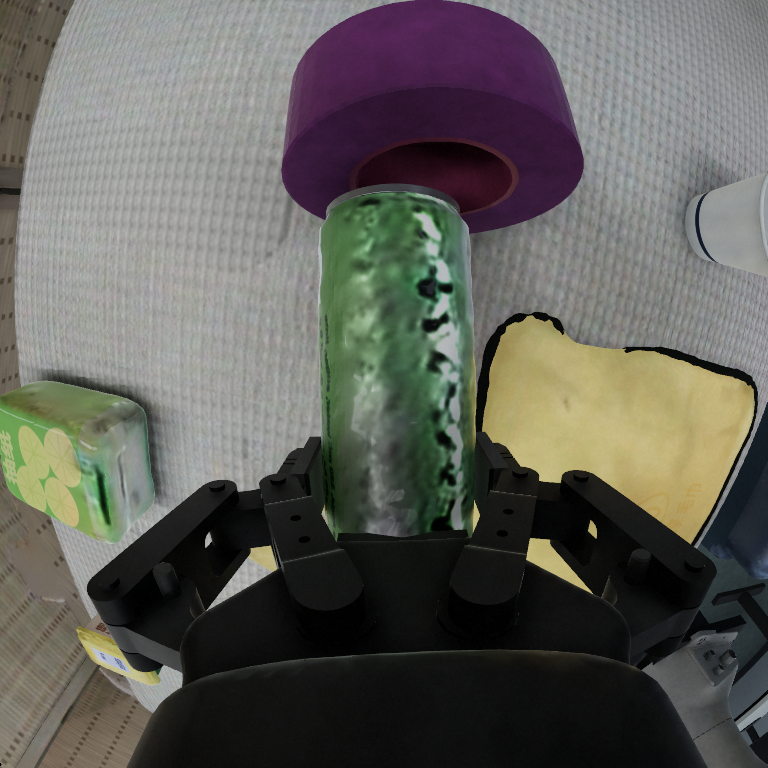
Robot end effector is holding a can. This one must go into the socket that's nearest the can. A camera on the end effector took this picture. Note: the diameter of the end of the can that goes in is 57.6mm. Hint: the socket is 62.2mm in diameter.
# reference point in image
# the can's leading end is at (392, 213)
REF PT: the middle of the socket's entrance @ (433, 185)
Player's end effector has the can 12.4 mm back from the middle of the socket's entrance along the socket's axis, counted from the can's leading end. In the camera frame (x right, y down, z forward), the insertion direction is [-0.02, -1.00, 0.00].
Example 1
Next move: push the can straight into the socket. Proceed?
Not yet. Move the can 17 mm to the right. Then guide it straight in.
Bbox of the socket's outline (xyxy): [355, 141, 512, 216]
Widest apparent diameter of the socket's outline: 157 px
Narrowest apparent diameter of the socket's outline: 74 px
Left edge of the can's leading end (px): (327, 218)
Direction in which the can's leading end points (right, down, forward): [-0.02, -1.00, -0.03]
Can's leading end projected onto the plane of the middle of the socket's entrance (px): (392, 186)
